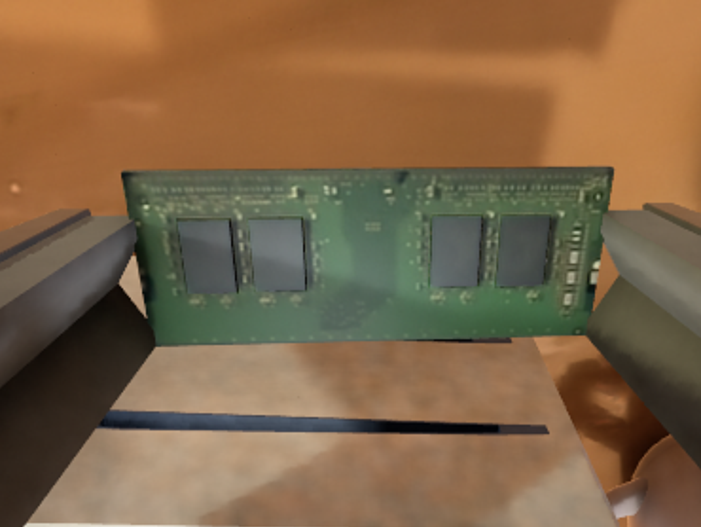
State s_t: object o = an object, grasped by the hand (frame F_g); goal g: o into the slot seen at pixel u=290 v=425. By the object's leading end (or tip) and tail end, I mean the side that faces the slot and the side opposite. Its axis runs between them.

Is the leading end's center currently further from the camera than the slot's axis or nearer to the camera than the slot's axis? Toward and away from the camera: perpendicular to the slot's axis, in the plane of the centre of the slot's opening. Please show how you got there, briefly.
Leading end at (375, 340), slot at (290, 425)
Gap along the axis ≈ 16.8 mm
Pushed straight in, it lands at (367, 422)
Its miss has a component of 6.7 px further from the camera
Scale that way ≈ 3.78 px/mm
Offset = 6.7 / 3.78 = 1.8 mm
Answer: Further
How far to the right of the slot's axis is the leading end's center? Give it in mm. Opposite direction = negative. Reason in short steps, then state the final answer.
Leading end at (375, 340), slot at (290, 425)
Gap along the axis ≈ 16.8 mm
Pushed straight in, it lands at (367, 422)
Its miss has a component of 76.1 px to the right
Scale that way ≈ 5.86 px/mm
Offset = 76.1 / 5.86 = 13.0 mm
Answer: 13.0
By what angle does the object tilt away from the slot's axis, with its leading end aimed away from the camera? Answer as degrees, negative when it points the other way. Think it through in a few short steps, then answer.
If it were straight, the object would be seen about 58° from end-on
It's seen about 59° from end-on
Its tail end leans 59 - 58 = 1° further from the camera, so its leading end points nearer to the camera
Answer: -1
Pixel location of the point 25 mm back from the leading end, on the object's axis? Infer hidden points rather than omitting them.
(374, 192)
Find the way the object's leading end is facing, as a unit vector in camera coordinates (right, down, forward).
[-0.01, 0.90, 0.44]
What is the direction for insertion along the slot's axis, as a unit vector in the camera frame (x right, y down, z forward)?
[-0.10, 0.89, 0.45]
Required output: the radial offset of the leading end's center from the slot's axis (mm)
13.1 mm
